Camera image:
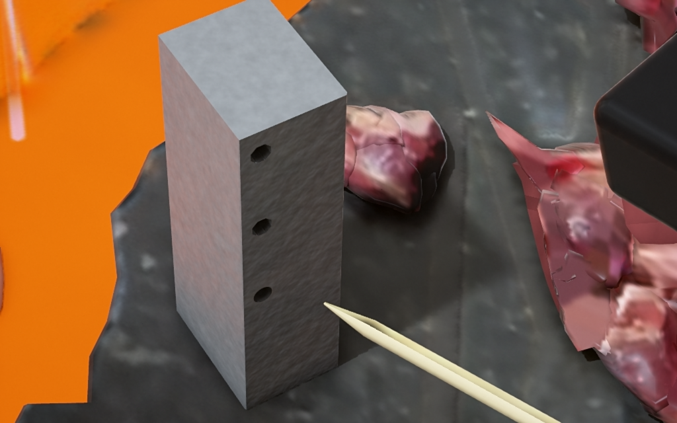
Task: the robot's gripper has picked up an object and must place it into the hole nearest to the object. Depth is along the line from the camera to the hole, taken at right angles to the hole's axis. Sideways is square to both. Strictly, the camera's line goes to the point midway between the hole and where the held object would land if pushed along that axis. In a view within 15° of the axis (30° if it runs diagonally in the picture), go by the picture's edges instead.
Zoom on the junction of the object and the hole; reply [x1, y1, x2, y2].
[200, 170, 430, 400]
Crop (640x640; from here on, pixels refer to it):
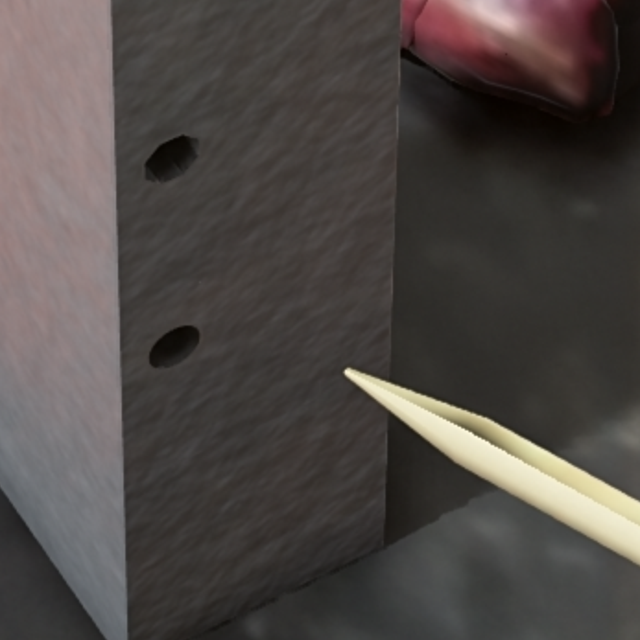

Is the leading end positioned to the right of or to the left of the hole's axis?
right

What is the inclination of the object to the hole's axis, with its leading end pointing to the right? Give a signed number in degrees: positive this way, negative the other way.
-19

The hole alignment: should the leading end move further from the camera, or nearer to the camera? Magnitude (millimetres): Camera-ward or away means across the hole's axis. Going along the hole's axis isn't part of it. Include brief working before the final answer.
Leading end at [347, 371], hole at [171, 159]
Gap along the axis ≈ 28.9 mm
Pushed straight in, it lands at [190, 164]
Its miss has a component of 15.7 px further from the camera
Scale that way ≈ 5.95 px/mm
Offset = 15.7 / 5.95 = 2.6 mm
Answer: 2.6 mm nearer

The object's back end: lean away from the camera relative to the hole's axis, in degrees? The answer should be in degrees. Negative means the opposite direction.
-7

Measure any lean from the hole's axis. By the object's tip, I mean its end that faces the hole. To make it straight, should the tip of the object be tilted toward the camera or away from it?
The tip should be tilted 7° toward the camera.
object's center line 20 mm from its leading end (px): [504, 458]
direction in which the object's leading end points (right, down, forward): [-0.71, -0.36, 0.60]
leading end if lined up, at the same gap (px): [328, 367]
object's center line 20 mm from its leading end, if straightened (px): [461, 522]
